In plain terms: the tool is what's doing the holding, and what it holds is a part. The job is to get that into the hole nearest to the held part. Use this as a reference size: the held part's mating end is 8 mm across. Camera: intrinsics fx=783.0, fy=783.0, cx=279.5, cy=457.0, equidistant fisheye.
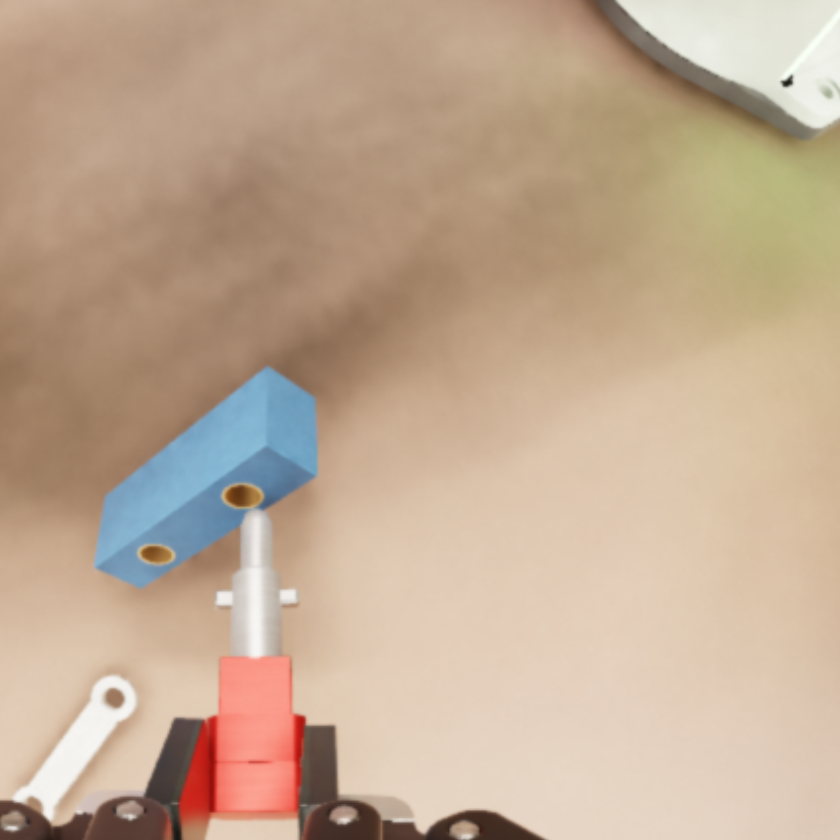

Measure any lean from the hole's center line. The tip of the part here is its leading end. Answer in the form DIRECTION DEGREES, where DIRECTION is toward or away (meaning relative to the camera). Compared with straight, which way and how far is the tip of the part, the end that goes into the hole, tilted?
toward 5
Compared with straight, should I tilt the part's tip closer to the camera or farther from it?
Farther from the camera.
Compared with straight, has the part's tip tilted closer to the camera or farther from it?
Closer to the camera.
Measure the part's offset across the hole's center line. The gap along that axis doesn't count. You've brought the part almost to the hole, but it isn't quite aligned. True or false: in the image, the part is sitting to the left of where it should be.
False
